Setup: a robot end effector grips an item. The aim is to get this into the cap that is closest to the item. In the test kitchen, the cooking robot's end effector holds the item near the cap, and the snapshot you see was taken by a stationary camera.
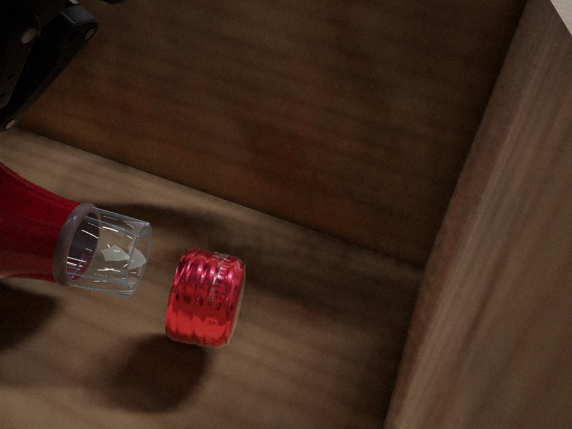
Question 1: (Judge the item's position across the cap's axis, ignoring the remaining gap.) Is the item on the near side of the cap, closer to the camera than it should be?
No

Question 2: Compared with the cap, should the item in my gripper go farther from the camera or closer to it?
It should go closer to the camera.

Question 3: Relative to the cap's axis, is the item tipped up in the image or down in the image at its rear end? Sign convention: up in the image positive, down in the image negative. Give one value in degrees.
2

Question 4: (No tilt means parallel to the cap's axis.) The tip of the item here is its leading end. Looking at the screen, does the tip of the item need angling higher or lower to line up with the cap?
Higher
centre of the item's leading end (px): [138, 259]
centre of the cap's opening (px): [179, 292]
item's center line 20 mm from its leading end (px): [77, 244]
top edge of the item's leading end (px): [149, 222]
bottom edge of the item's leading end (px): [127, 297]
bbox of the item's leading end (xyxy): [122, 222, 152, 297]
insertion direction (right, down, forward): [0.98, 0.20, -0.01]
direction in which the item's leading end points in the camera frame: [0.97, 0.24, 0.00]
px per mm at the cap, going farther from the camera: 0.6
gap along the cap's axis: 16 mm
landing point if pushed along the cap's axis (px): [187, 270]
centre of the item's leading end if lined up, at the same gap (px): [127, 281]
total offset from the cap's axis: 9 mm
